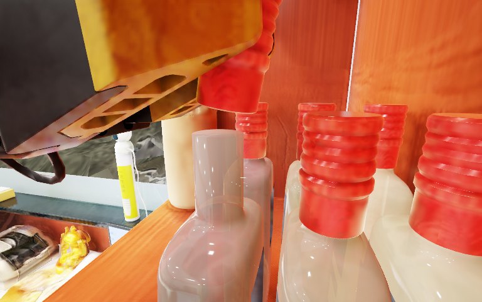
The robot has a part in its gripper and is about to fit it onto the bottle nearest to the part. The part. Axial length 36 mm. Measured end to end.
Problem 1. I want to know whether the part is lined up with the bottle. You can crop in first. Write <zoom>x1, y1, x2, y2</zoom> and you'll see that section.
<zoom>150, 40, 280, 170</zoom>
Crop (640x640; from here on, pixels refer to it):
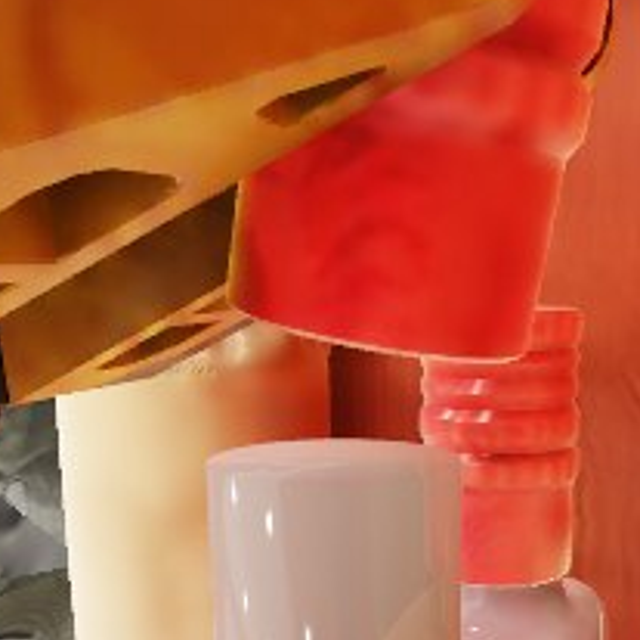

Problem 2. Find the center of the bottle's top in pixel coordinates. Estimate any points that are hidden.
(335, 458)

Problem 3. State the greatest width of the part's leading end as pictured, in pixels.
304 px

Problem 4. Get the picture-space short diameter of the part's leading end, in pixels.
39 px

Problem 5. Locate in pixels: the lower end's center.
(377, 331)

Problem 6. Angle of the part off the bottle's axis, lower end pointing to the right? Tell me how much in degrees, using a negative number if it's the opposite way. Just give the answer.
-10

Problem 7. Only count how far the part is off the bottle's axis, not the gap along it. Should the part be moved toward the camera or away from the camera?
away from the camera

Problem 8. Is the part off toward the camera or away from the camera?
toward the camera

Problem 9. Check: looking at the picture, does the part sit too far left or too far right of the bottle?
Too far right

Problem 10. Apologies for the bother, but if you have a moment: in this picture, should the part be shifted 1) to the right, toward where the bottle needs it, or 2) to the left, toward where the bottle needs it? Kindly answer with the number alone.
2

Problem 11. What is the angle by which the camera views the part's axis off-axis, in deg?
83°

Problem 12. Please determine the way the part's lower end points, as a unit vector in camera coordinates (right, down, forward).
[-0.18, 0.94, 0.30]

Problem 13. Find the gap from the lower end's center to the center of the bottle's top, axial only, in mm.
9.1 mm

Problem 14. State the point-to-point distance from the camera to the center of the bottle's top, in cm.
7.9 cm

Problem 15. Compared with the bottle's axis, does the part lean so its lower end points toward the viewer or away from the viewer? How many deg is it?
away, 4°

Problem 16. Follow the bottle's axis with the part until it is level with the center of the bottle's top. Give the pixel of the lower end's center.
(380, 462)

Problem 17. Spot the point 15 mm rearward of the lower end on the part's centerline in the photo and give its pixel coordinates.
(414, 99)
